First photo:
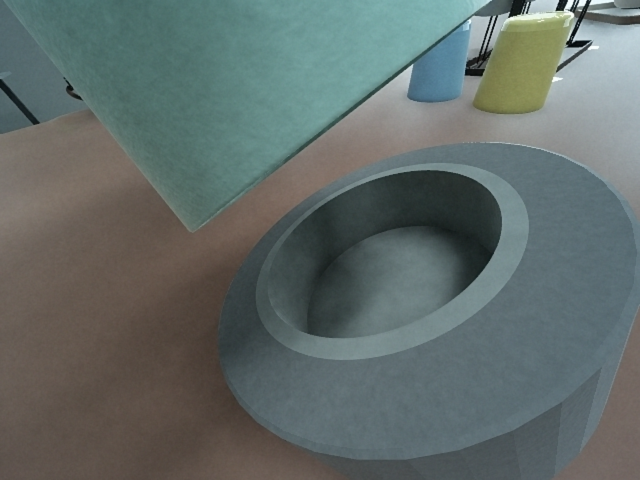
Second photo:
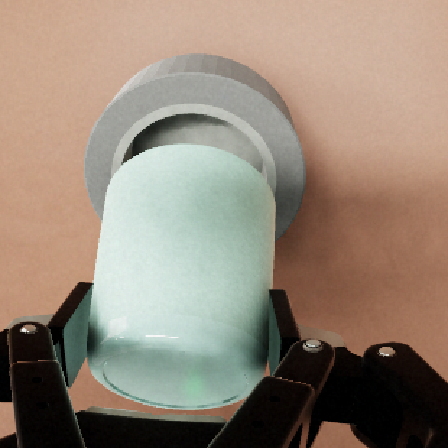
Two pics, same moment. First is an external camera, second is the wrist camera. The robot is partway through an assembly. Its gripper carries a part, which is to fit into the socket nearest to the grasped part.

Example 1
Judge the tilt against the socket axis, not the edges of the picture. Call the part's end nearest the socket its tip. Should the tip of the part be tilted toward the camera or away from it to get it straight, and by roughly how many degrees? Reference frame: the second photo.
Away from the camera, 13.0°

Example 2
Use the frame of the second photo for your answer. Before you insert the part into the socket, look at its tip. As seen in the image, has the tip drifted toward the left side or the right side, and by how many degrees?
The left side, 2.6 degrees

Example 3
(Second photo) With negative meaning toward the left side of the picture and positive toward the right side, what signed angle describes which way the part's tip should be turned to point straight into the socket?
+2.6°

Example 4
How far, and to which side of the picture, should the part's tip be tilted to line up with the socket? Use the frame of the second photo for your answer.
2.6° to the right

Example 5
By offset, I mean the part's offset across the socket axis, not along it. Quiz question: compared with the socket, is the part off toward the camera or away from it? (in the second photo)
Toward it

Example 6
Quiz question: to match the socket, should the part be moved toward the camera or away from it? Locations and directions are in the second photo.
Away from it

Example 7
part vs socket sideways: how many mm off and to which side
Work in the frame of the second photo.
0.9 mm, right

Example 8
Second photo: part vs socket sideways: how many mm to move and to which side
0.9 mm, left
